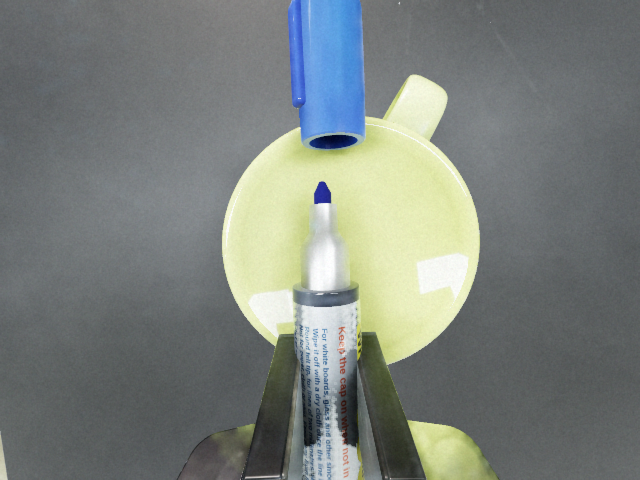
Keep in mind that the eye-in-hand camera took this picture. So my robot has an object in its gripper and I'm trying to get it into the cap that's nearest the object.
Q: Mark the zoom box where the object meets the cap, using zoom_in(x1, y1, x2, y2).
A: zoom_in(210, 60, 450, 300)
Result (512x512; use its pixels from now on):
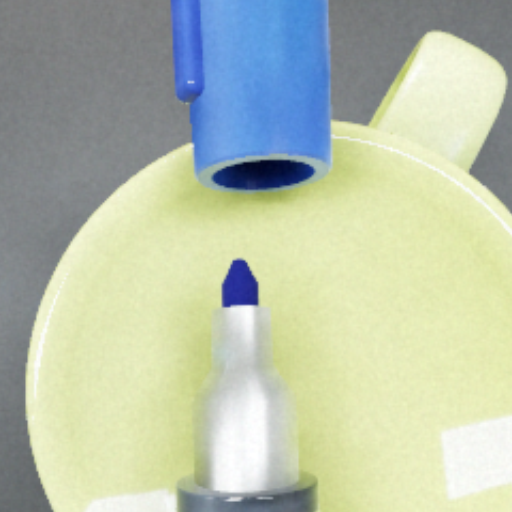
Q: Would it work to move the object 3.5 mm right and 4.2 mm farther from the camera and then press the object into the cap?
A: No. Tilt the object's rear end 3.3° farther from the camera, pivoting on its leading end. Then make that move, and push it straight in.
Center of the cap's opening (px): (263, 175)
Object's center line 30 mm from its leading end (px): (247, 499)
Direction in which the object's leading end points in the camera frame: [-0.04, -1.00, -0.04]
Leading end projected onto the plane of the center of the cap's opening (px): (234, 167)
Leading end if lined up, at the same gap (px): (266, 260)
